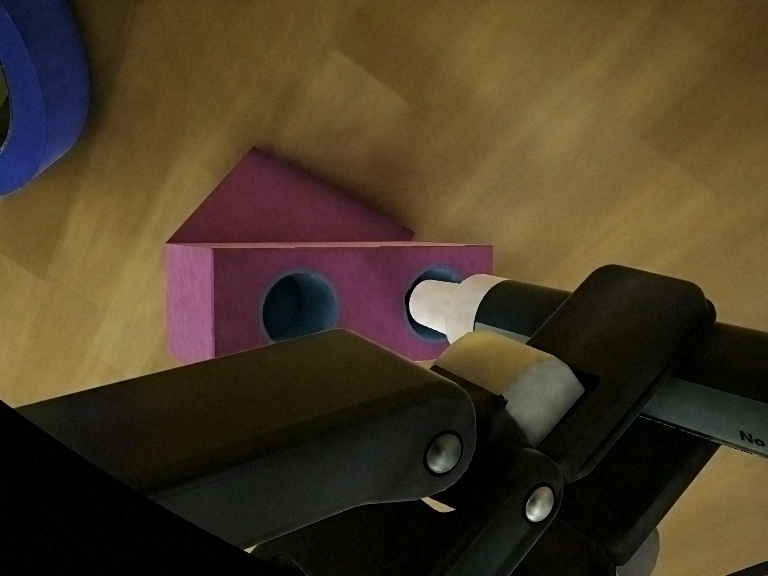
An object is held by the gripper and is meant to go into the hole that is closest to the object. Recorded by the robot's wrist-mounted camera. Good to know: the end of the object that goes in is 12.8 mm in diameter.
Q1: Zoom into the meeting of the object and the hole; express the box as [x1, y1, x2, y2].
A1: [240, 120, 620, 500]
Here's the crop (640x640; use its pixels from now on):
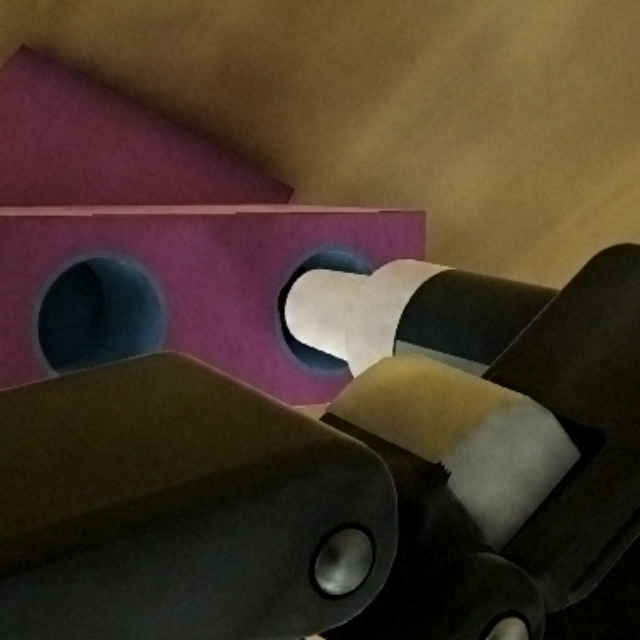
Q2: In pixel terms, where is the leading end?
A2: (286, 299)
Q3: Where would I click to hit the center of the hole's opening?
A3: (331, 310)
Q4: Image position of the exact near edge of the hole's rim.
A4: (281, 302)
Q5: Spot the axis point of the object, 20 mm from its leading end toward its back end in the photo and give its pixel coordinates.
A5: (384, 325)
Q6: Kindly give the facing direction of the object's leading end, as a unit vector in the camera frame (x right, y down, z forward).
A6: [-0.60, -0.16, 0.79]
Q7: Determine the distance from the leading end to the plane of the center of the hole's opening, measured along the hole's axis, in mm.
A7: 6.5
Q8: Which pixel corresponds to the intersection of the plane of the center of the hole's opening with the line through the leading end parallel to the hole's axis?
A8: (263, 295)
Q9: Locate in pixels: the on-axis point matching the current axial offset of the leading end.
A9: (356, 315)
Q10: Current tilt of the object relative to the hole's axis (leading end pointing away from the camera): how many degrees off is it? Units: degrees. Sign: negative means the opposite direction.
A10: -9
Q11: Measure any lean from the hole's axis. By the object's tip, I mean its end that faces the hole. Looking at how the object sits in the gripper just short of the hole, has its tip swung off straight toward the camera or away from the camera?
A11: Its tip has swung 9° toward the camera.
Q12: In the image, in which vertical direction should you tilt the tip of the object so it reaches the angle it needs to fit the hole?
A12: Down
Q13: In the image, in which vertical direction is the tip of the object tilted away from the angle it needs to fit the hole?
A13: Up
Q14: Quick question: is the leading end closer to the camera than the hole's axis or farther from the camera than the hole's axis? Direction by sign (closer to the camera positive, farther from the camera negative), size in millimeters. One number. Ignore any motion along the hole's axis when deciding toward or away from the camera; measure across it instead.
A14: 12.1
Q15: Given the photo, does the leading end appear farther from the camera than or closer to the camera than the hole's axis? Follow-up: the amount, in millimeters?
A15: 12.1 mm closer
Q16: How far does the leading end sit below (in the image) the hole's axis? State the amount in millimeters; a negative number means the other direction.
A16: -0.6
